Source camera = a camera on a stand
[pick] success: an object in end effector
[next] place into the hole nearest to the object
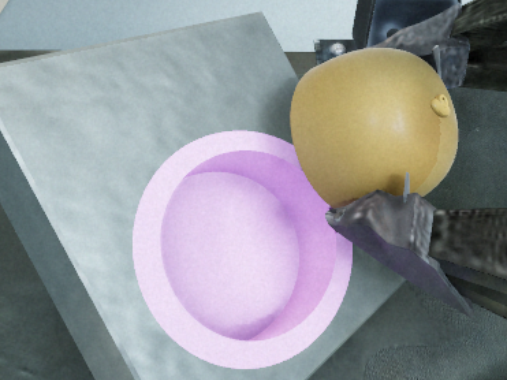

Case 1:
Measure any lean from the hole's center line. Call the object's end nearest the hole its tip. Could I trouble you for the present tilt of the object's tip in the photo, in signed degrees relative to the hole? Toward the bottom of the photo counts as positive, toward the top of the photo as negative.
-8°

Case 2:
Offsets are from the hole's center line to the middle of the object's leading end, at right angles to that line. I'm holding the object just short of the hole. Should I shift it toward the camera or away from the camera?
I should shift it toward the camera.

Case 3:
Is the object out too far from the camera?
Yes

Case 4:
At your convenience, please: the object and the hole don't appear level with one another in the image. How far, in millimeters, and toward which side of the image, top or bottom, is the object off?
Toward the top, 13.2 mm

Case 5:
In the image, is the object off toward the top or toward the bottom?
Top

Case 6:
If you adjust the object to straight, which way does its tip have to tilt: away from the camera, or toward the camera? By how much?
Away from the camera, 8 degrees

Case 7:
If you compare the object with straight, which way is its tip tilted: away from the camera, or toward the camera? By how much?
Toward the camera, 8 degrees
